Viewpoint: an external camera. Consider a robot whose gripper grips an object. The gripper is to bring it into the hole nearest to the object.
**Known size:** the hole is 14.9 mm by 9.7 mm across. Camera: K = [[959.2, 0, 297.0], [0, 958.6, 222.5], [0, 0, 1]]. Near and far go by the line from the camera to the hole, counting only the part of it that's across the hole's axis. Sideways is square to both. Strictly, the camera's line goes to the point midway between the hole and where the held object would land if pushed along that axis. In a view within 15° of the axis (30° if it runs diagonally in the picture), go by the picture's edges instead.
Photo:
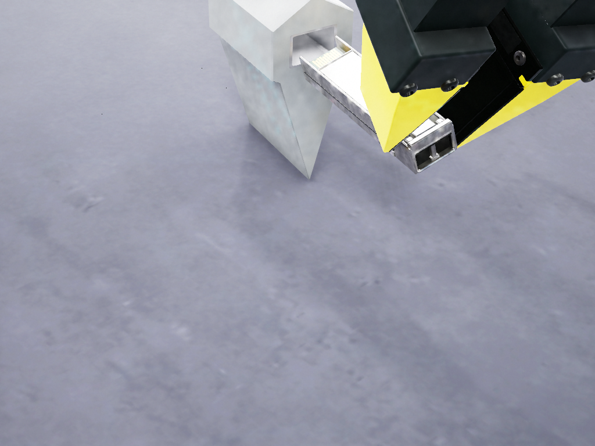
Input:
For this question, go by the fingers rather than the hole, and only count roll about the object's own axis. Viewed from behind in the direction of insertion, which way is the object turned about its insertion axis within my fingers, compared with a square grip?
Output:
Anticlockwise
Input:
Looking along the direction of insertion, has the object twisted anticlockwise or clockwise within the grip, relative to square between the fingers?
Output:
anticlockwise
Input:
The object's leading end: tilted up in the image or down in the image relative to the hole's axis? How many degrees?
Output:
Up, 1 degree
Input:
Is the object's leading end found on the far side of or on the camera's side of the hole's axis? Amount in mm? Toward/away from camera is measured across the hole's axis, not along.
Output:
Camera's side, 2.9 mm
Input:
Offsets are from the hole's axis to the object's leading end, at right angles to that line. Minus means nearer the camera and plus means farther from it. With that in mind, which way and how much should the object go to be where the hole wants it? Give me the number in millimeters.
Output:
+2.9 mm
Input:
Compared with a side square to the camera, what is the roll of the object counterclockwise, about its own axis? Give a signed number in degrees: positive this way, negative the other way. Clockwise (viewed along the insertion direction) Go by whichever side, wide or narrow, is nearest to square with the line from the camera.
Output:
-28
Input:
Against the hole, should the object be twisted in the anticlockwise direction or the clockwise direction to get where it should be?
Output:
clockwise
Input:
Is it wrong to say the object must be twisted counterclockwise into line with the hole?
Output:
Yes
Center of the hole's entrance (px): (313, 46)
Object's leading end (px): (319, 56)
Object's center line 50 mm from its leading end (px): (419, 137)
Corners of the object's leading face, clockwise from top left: (296, 55), (336, 33), (341, 56), (303, 78)
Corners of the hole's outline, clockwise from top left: (292, 37), (334, 26), (333, 55), (292, 66)
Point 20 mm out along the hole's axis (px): (350, 74)
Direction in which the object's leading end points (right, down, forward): [-0.50, -0.54, 0.68]
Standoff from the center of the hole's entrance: 8.1 mm
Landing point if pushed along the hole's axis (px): (305, 45)
